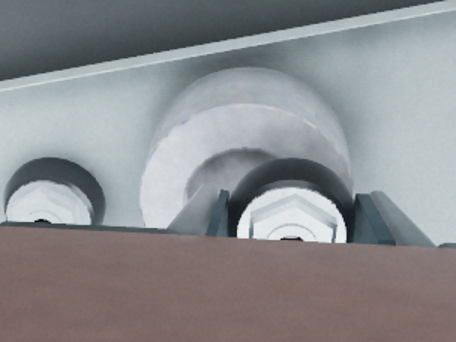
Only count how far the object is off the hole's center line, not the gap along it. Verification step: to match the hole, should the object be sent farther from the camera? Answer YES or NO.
YES
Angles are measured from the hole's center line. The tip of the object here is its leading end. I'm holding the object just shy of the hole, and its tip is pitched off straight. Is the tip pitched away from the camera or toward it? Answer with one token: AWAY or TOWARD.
AWAY
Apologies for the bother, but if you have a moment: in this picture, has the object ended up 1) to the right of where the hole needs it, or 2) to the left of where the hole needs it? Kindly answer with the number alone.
1
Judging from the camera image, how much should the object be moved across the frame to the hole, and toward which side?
10.9 mm toward the left
